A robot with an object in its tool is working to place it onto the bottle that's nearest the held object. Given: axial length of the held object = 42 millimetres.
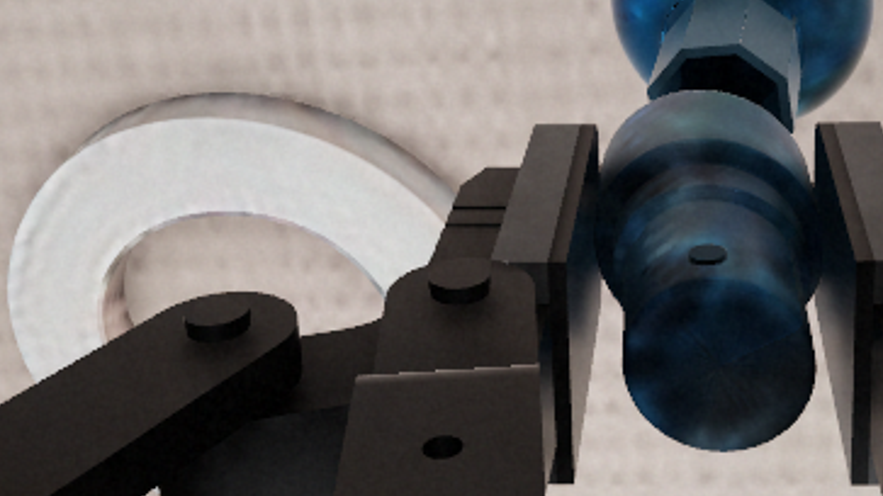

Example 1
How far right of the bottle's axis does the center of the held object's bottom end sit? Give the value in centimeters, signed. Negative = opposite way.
-0.01
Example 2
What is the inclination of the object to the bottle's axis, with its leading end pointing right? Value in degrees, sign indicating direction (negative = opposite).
-5
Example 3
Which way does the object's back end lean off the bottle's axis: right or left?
right
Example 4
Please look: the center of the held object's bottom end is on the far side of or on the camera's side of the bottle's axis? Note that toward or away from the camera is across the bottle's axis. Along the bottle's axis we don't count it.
far side
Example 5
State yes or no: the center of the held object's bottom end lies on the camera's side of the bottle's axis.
no
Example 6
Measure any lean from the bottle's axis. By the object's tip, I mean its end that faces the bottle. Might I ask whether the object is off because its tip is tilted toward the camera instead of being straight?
No
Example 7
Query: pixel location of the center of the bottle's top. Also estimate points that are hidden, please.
x=720, y=111
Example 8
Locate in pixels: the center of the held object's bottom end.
x=705, y=185
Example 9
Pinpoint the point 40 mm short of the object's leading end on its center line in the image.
x=706, y=356
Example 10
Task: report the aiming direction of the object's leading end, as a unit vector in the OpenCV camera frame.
[0.04, -0.27, 0.96]
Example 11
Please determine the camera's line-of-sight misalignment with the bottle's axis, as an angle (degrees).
28°
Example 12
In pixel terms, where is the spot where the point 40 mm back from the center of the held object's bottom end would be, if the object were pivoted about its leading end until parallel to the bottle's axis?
x=660, y=410
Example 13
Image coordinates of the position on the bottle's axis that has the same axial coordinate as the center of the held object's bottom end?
x=708, y=172
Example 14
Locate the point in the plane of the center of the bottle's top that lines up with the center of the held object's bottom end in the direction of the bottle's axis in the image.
x=717, y=124
